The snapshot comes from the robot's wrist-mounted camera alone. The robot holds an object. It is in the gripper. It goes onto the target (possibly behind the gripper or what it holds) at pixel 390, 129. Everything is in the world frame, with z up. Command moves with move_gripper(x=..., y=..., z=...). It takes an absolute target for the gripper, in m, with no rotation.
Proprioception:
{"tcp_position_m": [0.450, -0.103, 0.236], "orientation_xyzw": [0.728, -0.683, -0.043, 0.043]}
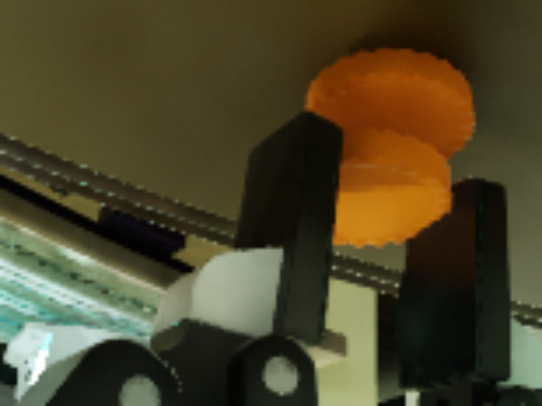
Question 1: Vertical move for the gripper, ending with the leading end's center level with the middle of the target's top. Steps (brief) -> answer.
Now at [0.450, -0.103, 0.236]
Move by [0.000, 0.000, -0.009]
x: 0.450 + 0.000 = 0.450
y: -0.103 + 0.000 = -0.103
z: 0.236 - 0.009 = 0.227
Final answer: move_gripper(x=0.450, y=-0.103, z=0.227)

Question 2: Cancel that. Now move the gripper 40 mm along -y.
move_gripper(x=0.450, y=-0.143, z=0.236)

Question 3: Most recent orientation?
[0.728, -0.683, -0.043, 0.043]
